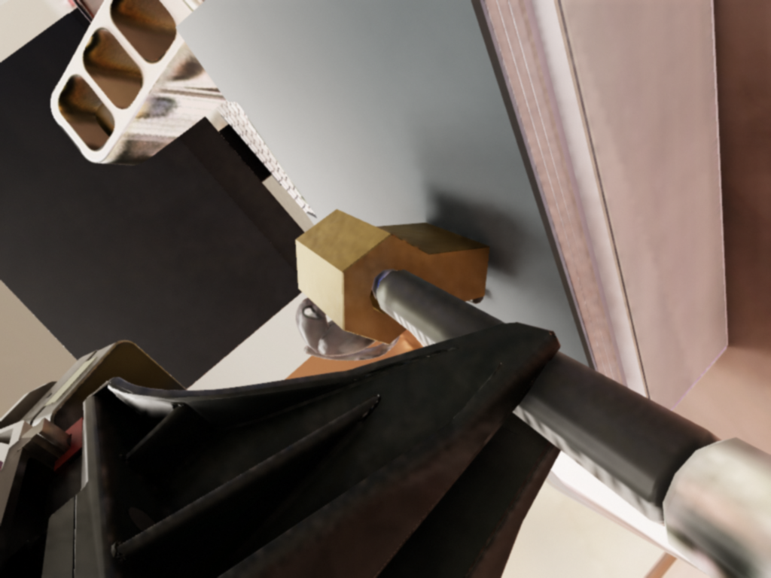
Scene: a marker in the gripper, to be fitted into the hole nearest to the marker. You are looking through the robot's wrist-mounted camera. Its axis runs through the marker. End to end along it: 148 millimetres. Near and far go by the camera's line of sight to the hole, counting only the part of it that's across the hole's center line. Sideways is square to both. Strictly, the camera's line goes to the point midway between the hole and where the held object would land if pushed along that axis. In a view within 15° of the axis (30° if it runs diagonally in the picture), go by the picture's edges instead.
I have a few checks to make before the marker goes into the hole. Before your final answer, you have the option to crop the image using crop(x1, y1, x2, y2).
crop(300, 210, 490, 400)
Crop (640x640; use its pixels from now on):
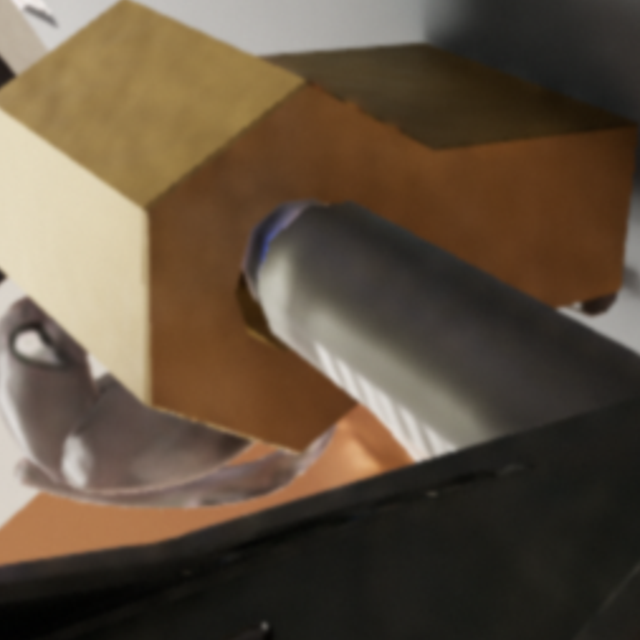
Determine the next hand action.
Swing the marker's rear end 9° further from the camera, pivoting on its leading end. Shift the marker 1.5 mm toward the bottom of the picture and 5.8 mm further from the camera. Then slide it straight in.
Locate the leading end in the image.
(293, 253)
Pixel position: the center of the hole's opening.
(304, 278)
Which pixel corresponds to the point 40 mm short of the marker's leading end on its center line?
(496, 386)
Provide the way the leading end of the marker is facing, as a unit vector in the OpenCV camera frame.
[-0.40, -0.27, 0.88]
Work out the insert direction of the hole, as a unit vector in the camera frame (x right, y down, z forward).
[-0.51, -0.33, 0.80]
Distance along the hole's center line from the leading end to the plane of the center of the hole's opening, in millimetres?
3.6 mm
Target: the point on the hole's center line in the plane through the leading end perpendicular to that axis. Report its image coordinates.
(322, 289)
